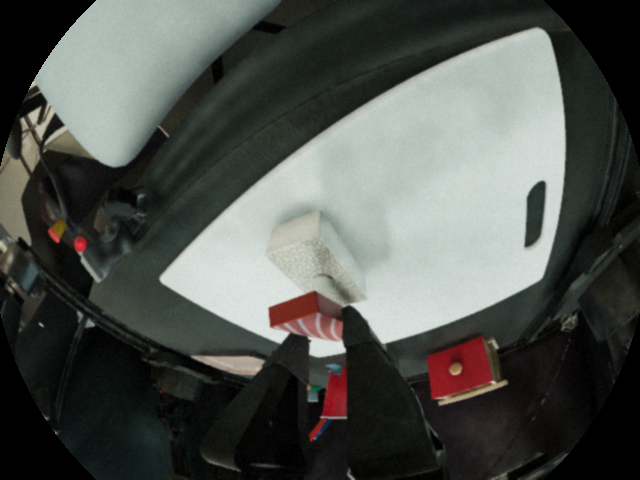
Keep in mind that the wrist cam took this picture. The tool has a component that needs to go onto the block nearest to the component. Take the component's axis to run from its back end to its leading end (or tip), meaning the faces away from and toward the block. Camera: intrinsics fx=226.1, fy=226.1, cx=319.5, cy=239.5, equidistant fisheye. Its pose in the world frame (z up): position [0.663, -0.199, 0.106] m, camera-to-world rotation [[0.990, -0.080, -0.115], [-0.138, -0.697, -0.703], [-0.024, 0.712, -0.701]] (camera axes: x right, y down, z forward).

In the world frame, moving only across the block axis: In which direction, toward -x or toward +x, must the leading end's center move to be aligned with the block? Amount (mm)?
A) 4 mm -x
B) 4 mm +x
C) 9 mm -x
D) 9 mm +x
A
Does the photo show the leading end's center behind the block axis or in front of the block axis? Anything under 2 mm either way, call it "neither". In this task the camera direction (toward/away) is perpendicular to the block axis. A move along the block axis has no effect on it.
neither
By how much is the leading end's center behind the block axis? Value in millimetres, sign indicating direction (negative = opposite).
0
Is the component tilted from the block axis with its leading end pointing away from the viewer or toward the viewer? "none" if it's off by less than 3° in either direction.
Toward
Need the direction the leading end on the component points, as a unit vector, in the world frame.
[-0.19, 0.17, -0.97]
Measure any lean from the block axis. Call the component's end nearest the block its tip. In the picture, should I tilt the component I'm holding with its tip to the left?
No
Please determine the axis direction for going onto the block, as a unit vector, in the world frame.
[0.00, 0.00, -1.00]
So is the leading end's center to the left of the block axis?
No
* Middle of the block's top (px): (322, 283)
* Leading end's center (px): (328, 315)
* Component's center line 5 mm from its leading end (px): (330, 324)
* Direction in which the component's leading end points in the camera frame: [-0.18, -0.79, 0.58]
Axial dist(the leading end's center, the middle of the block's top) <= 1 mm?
No
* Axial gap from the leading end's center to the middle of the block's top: 22 mm
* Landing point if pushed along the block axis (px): (328, 283)
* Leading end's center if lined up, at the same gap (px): (321, 315)
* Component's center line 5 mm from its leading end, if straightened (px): (328, 323)
